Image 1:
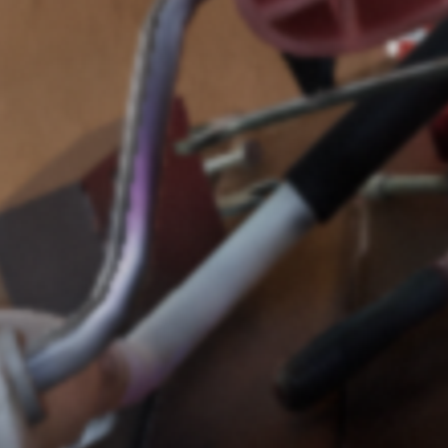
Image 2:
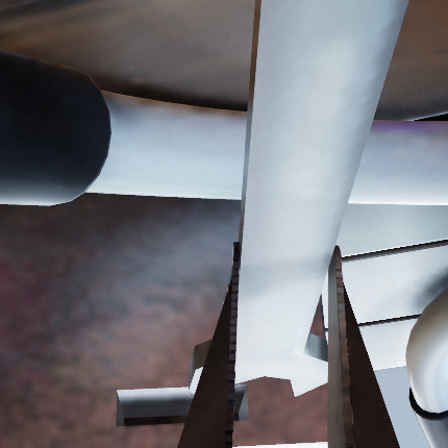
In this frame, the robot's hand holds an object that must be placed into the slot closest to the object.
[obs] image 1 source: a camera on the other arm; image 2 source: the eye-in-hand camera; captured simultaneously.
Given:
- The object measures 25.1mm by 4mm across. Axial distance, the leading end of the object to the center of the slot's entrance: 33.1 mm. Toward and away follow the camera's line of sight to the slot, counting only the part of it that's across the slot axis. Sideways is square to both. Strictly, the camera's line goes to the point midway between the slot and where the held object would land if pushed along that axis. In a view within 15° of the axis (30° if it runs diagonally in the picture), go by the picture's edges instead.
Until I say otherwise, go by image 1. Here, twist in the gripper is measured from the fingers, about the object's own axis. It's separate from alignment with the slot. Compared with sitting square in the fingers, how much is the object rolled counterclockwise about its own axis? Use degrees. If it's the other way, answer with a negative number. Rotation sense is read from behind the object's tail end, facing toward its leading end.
5
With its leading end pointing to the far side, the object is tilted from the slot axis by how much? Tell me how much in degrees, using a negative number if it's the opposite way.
-2
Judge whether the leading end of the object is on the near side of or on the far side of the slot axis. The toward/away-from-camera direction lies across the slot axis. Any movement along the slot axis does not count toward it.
near side
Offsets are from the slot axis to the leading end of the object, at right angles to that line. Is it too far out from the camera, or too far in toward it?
Too far in toward the camera, 14 mm.
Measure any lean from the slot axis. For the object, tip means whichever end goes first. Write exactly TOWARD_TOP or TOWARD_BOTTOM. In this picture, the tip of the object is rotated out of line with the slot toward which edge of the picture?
TOWARD_TOP
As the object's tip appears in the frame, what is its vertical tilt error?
Tip tilted up
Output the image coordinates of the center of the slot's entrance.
(131, 167)
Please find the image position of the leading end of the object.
(182, 141)
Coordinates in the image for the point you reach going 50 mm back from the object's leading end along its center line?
(301, 106)
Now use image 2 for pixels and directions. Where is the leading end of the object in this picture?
(257, 388)
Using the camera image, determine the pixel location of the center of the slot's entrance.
(182, 405)
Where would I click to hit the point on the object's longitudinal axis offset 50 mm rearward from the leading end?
(281, 277)
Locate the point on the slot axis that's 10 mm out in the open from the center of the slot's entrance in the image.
(183, 394)
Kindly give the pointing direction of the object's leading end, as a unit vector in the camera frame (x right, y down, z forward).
[-0.08, 0.54, 0.83]
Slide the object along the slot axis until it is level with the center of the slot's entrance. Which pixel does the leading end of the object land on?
(244, 424)
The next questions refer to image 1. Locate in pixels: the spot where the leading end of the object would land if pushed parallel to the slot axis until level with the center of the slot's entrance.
(110, 169)
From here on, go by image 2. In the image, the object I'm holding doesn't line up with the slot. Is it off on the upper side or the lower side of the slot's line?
lower
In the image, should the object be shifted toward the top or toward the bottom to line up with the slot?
Toward the top
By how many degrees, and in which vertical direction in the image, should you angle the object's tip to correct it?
3° up
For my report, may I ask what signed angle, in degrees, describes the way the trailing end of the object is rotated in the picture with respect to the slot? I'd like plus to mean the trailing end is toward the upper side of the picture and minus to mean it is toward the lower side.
+3°
